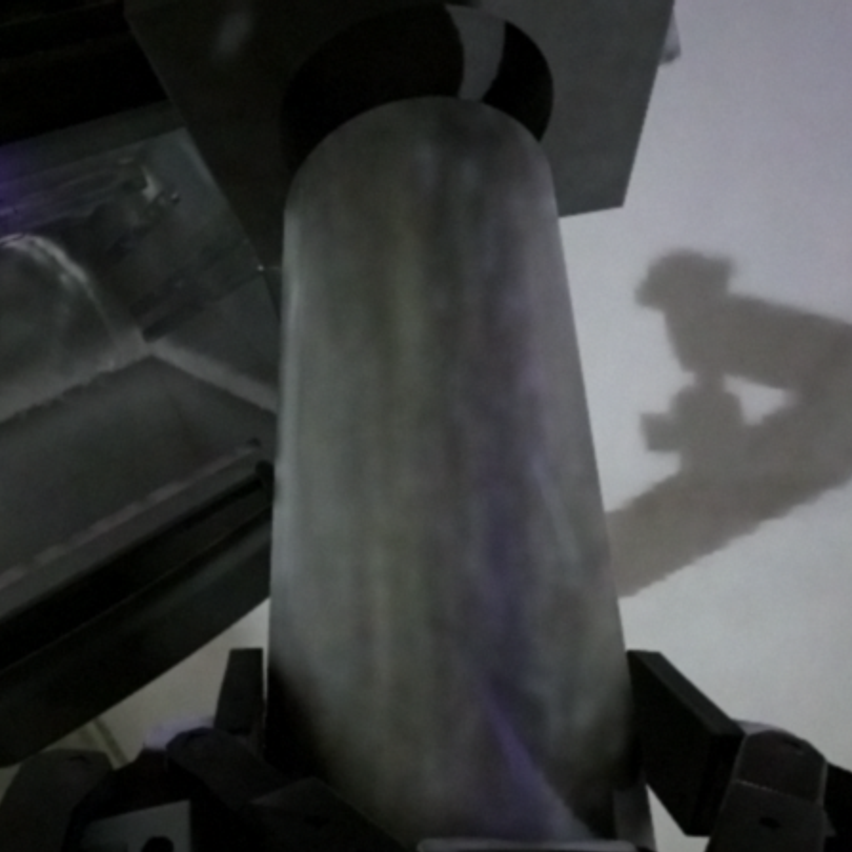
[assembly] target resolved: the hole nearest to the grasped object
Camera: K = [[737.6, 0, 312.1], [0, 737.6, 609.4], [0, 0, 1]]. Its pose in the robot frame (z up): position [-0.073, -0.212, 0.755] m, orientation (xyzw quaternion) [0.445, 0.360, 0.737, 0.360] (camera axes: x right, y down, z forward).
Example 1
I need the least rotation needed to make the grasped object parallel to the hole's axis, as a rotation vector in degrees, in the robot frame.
[-4, 8, 3]

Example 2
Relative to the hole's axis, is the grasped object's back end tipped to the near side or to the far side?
Near side

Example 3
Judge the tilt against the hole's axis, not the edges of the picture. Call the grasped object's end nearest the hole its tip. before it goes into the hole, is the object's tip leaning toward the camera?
no

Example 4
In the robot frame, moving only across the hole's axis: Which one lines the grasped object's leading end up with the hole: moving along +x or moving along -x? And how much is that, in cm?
-x, 0.25 cm

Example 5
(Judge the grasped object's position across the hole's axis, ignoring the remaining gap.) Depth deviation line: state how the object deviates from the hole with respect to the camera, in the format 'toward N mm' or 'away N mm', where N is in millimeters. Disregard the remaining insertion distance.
away 2.9 mm

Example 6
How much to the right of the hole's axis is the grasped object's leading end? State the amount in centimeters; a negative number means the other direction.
-0.02
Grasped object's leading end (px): [415, 218]
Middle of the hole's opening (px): [412, 131]
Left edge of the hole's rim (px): [280, 151]
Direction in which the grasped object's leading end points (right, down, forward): [0.00, -0.96, 0.29]
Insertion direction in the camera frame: [-0.03, -0.99, 0.13]

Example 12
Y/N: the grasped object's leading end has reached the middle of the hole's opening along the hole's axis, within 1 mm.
No
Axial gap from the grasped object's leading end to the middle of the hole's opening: 2.33 cm
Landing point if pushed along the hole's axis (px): [411, 139]
